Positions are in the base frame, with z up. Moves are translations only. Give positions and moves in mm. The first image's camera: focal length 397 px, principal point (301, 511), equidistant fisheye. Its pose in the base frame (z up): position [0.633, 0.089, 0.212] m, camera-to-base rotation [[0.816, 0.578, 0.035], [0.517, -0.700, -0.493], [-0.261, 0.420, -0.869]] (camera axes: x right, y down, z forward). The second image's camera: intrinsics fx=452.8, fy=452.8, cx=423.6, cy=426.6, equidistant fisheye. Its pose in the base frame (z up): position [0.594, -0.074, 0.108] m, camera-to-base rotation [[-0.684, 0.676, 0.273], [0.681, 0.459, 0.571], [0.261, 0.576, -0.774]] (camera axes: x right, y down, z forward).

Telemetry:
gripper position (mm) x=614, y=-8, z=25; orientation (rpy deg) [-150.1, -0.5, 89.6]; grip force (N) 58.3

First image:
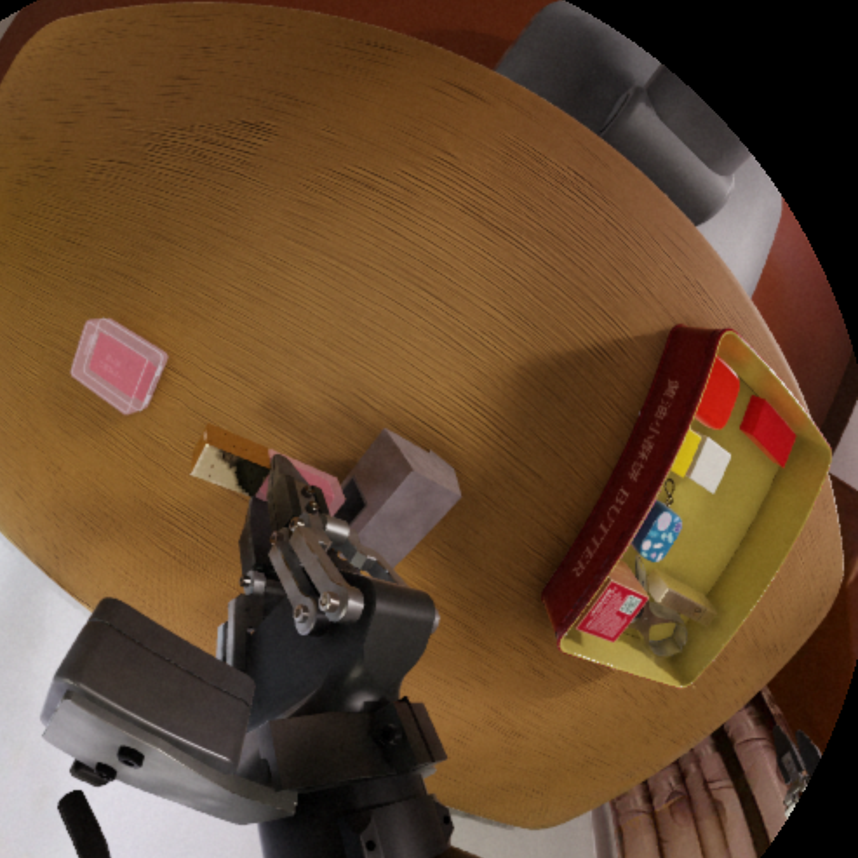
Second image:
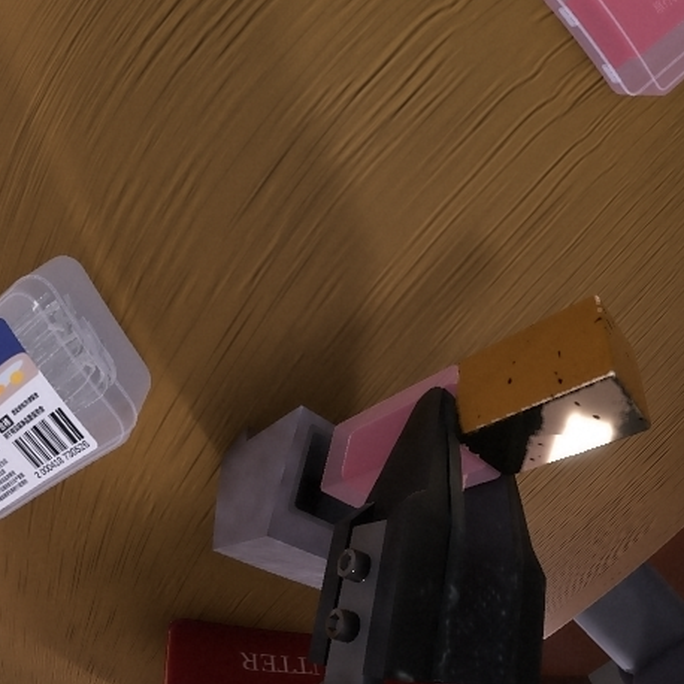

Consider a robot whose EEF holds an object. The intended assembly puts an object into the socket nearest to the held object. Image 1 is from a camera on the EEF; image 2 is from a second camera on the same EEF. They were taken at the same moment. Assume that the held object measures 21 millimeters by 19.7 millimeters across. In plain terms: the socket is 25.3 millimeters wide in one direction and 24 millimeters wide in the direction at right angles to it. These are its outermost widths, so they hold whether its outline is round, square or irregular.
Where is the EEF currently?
x=614, y=-8, z=25
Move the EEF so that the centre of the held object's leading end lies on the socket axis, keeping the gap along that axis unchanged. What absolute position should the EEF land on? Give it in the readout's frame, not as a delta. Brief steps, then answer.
Now at x=614, y=-8, z=25
Move by x=1, y=1, z=1
x: 614 + 1 = 615
y: -8 + 1 = -7
z: 25 + 1 = 26
Final answer: x=615, y=-7, z=26
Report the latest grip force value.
58.3 N
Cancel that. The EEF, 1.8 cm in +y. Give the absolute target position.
x=614, y=10, z=25
